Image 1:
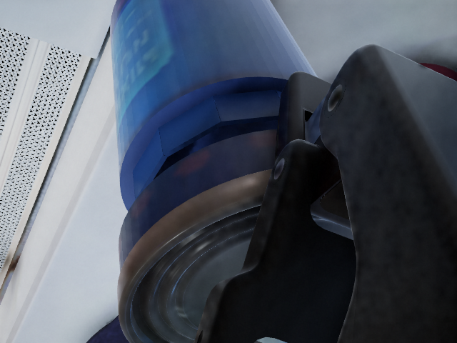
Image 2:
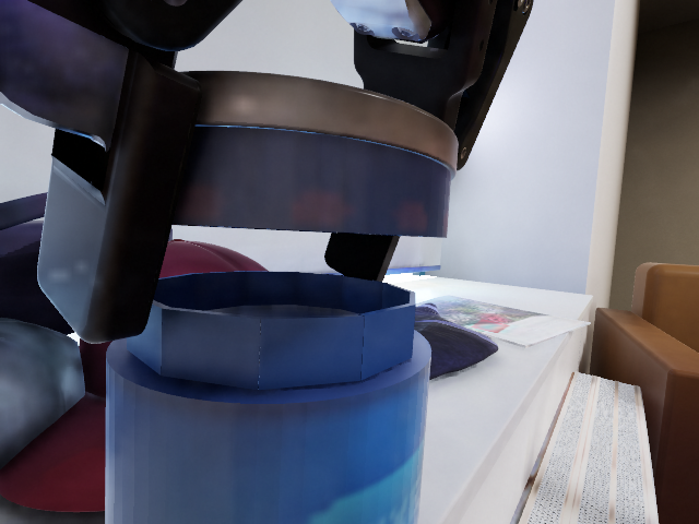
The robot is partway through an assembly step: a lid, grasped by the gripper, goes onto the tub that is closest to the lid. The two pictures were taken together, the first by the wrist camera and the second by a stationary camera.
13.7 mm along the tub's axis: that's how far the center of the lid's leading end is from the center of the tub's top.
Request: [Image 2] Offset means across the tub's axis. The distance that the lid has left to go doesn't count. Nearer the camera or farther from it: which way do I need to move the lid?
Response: Farther from it.
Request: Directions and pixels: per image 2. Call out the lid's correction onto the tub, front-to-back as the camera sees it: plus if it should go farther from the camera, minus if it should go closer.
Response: +3.1 mm
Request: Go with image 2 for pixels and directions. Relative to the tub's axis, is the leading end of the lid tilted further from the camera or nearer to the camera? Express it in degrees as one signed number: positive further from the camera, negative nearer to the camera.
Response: 0.2
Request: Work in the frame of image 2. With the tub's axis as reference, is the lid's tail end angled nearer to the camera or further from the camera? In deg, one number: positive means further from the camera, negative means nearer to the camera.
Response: -0.2
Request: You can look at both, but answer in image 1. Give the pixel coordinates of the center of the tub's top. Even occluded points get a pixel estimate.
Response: (247, 206)
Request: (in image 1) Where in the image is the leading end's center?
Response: (256, 235)
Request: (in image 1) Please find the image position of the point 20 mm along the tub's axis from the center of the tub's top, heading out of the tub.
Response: (265, 260)
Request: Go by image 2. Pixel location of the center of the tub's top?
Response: (286, 285)
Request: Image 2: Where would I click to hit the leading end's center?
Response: (287, 230)
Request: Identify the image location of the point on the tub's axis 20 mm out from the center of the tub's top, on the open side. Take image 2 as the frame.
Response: (289, 205)
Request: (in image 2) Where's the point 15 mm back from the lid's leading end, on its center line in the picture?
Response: (290, 166)
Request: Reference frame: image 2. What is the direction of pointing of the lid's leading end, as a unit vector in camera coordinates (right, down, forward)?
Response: [-0.05, 1.00, 0.08]
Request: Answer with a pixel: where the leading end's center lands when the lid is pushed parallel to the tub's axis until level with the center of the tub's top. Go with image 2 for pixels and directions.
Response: (285, 287)
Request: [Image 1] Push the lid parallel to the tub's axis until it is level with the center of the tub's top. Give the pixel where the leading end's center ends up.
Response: (244, 199)
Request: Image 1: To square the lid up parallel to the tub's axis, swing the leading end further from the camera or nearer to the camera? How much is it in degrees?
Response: nearer, 0.2°
